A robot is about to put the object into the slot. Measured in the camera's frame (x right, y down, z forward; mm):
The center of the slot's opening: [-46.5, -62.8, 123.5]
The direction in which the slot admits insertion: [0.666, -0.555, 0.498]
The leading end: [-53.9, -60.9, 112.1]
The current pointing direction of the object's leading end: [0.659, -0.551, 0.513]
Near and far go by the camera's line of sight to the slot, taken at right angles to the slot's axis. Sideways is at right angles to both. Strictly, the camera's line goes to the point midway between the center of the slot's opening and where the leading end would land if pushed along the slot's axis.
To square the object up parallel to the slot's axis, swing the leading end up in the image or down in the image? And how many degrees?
Up, 1°

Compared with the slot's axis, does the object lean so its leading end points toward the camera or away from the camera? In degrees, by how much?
Away, 1°

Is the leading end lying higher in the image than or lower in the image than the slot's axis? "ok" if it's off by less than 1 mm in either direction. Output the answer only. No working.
Higher

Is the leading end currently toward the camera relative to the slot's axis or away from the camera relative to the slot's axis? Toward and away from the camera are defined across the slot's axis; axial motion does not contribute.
Toward
